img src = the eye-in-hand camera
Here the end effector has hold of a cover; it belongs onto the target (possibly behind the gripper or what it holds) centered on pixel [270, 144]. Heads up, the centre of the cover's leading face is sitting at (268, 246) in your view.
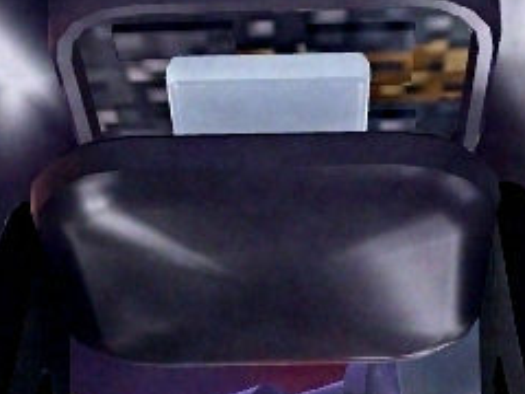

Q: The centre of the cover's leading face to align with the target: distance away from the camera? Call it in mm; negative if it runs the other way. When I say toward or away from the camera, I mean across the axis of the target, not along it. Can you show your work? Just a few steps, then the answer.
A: Leading end at (268, 246), target at (270, 144)
Gap along the axis ≈ 12.7 mm
Pushed straight on, it lands at (267, 133)
Its miss has a component of 11.5 px towards the camera
Scale that way ≈ 5.12 px/mm
Offset = 11.5 / 5.12 = 2.2 mm
So: 2.2
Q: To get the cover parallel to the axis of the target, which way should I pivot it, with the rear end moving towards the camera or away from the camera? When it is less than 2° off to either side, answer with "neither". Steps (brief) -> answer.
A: Leading end at (268, 246)
10 mm back along its center line: (268, 340)
If it were straight, that would be at (269, 345)
The difference has a component of 5.0 px towards the camera
At about 4.42 px/mm, that's 5.0 / 4.42 = 1.1 mm
Its rear end leans asin(1.1 / 10) = 6° that way, so its leading end points away from the camera
So: Away
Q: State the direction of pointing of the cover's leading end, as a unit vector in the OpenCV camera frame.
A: [-0.01, -0.71, 0.71]
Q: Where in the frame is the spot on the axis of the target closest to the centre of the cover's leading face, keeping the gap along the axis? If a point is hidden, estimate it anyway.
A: (271, 256)
